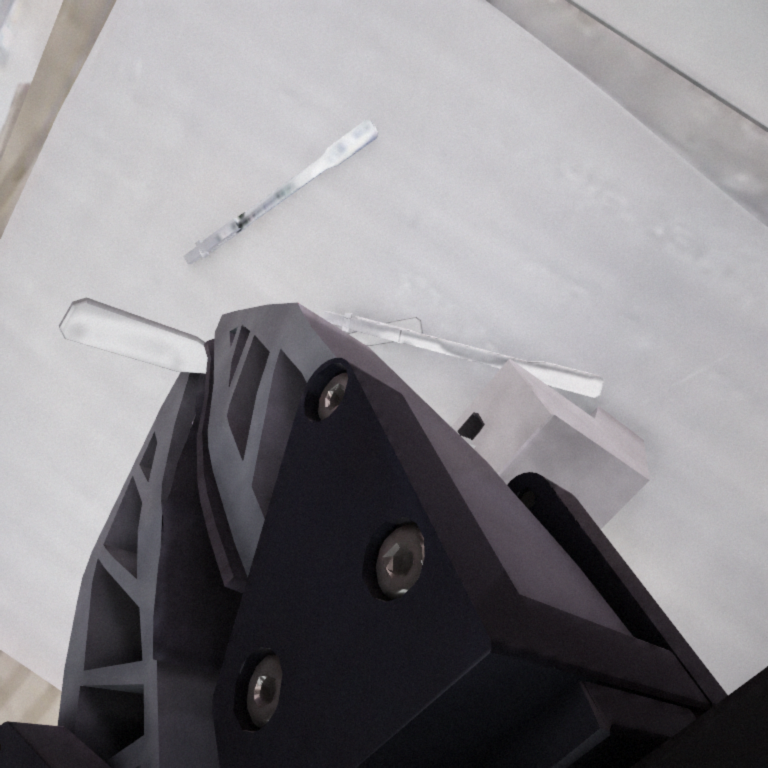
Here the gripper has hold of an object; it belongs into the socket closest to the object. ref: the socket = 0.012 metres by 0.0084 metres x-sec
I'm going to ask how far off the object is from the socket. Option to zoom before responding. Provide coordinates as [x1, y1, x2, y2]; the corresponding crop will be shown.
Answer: [390, 400, 550, 560]
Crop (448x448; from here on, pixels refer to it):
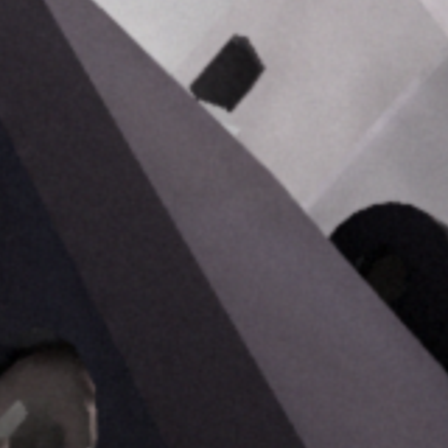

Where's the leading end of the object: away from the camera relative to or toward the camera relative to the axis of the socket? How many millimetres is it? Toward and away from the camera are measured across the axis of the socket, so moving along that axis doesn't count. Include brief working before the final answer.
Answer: Leading end at (220, 133), socket at (211, 97)
Gap along the axis ≈ 2.9 mm
Pushed straight in, it lands at (243, 147)
Its miss has a component of 53.5 px toward the camera
Scale that way ≈ 5.39 px/mm
Offset = 53.5 / 5.39 = 9.9 mm
Final answer: Toward, 9.9 mm

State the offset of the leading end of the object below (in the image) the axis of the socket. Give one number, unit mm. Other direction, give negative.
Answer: 2.5

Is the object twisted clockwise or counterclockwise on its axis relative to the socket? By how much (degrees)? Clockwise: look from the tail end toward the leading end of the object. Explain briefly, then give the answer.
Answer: Across its leading end, its midline runs from (207, 147) to (233, 118)
Matched to the socket, that would run from (207, 148) to (232, 118)
So it's rolled about 2° clockwise
Final answer: Clockwise, 2 degrees

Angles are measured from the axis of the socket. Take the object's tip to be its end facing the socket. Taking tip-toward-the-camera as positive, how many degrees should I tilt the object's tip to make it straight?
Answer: 22 degrees

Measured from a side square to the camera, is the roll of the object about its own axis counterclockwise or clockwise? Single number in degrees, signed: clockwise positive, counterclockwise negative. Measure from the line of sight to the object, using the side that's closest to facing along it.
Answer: 30

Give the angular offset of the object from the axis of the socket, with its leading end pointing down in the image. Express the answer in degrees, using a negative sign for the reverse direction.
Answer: -9

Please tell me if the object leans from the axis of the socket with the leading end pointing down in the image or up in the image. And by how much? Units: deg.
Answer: Up, 9 degrees
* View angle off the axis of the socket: 60 degrees
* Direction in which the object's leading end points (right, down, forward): [0.68, 0.26, 0.69]
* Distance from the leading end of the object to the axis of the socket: 10.2 mm
